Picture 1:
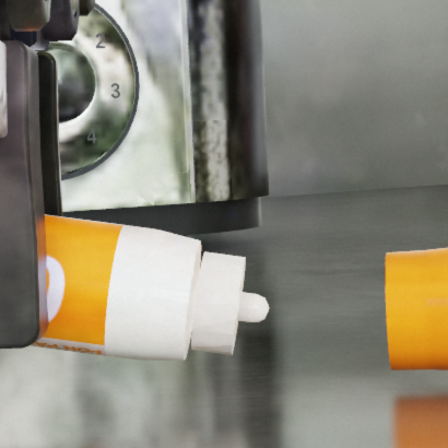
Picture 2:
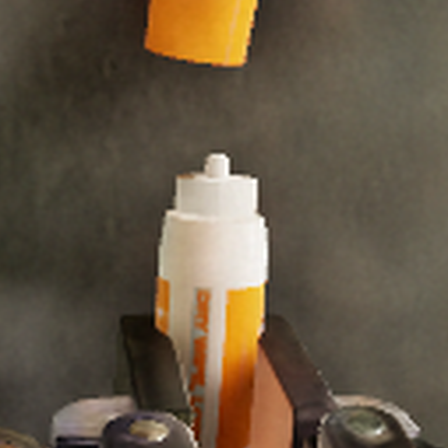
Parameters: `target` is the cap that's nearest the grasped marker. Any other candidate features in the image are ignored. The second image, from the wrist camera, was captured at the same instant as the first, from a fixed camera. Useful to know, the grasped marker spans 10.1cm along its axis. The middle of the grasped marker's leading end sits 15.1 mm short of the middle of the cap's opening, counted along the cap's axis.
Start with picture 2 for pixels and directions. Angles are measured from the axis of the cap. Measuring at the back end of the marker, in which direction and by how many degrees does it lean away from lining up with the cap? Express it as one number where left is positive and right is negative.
-7°

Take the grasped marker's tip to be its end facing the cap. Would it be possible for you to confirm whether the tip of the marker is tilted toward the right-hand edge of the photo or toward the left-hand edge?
It is tilted toward the left-hand edge.

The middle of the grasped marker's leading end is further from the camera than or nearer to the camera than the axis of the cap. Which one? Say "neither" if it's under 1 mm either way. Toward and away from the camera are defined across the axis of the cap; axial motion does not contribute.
neither

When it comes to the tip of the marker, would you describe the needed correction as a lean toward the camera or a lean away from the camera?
Toward

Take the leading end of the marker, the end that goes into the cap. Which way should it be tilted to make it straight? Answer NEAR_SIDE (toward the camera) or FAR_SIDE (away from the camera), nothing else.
NEAR_SIDE

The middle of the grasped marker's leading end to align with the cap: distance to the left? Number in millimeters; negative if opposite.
6
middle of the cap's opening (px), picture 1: [389, 311]
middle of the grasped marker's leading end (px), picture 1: [268, 310]
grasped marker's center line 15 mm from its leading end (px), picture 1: [153, 294]
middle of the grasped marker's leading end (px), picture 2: [218, 153]
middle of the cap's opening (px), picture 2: [194, 53]
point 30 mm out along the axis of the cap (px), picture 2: [164, 234]
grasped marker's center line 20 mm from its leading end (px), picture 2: [211, 277]
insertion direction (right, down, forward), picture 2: [0.13, -0.94, -0.32]
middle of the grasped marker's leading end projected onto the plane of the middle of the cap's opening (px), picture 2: [234, 60]
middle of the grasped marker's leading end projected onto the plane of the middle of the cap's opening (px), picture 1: [386, 305]
